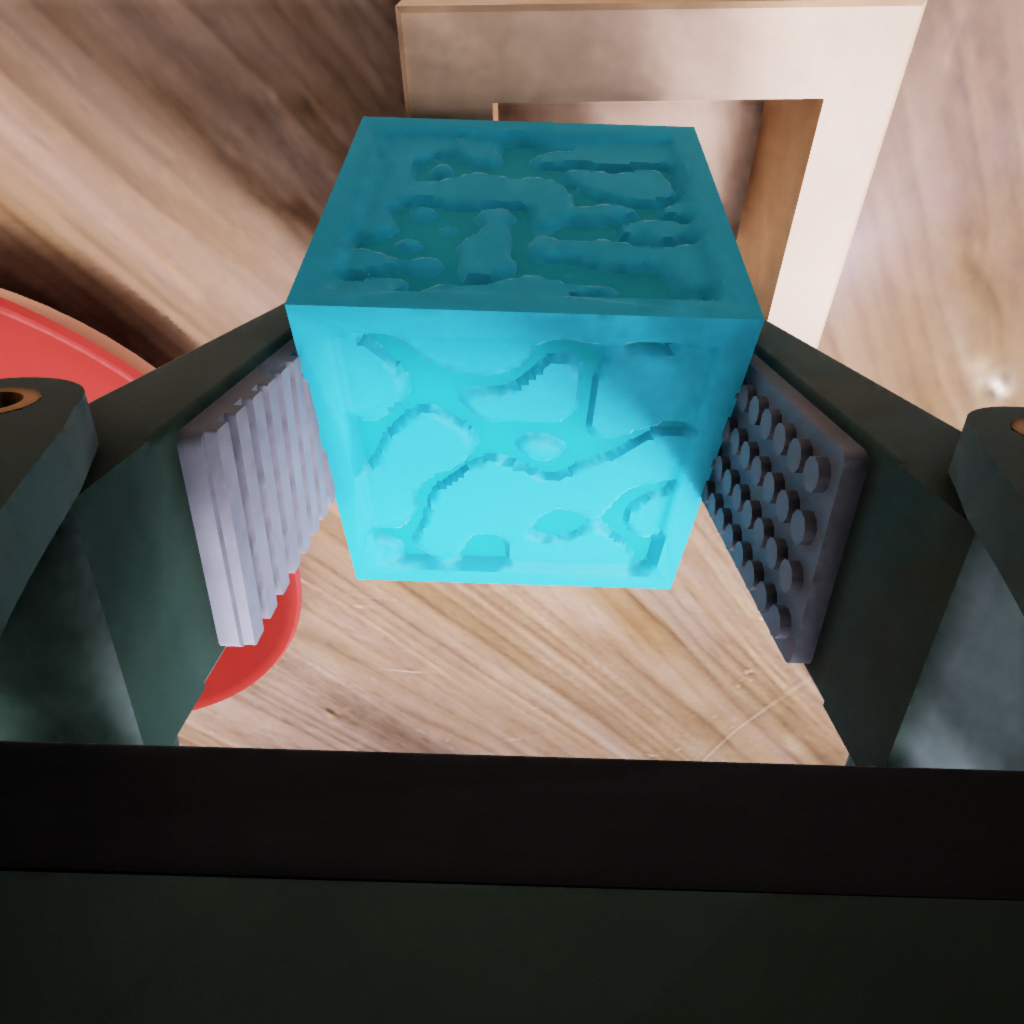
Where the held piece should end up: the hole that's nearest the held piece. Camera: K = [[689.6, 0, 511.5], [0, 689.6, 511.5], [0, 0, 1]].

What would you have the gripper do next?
Swing the held piece's back end 2.5° to the right and 7.1° toward the viewer, pivoting on its leading end. Roll it 2.0° anticlockwise, as seen from its back end. Move the held piece 20.8 mm to the right and 5.3 mm away from the viewer. Then slide it straight in.
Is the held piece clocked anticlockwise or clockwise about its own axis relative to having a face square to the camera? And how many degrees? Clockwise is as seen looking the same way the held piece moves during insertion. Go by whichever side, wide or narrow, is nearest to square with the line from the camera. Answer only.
0.6° clockwise
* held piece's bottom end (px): [523, 272]
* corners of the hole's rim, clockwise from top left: [492, 102], [823, 98], [750, 385], [500, 386]
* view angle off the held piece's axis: 30.6°
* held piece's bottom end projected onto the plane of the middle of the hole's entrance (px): [523, 259]
